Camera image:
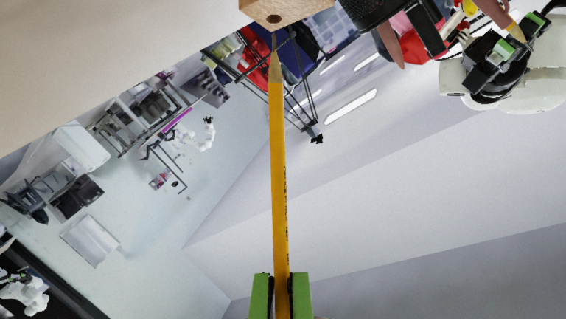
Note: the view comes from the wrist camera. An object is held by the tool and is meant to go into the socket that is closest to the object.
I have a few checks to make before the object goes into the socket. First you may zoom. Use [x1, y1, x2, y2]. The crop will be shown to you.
[230, 0, 330, 100]
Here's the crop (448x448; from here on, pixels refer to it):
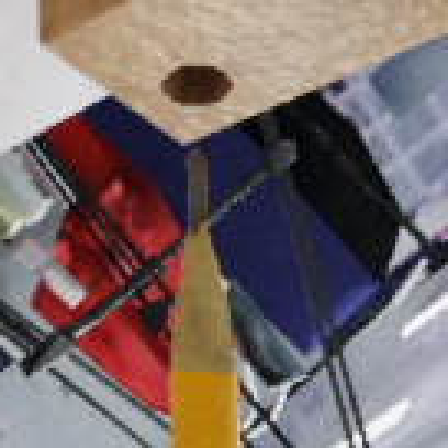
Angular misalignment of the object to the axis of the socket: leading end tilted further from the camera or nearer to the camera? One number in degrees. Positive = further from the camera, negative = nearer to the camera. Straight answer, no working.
-4.8
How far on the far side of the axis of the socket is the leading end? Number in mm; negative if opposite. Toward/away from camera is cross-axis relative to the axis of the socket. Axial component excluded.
-1.7
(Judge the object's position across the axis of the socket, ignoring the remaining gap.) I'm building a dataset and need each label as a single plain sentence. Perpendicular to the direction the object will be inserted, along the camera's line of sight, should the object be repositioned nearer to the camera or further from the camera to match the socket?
It should be repositioned further from the camera.
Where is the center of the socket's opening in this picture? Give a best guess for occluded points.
(196, 85)
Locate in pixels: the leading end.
(195, 148)
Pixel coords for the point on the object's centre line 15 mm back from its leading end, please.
(200, 280)
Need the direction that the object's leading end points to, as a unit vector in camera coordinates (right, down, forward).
[-0.03, -1.00, 0.08]
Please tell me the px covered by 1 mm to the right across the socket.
8.8
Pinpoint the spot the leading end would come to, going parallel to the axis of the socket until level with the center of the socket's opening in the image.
(193, 77)
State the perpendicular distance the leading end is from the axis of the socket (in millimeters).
1.7
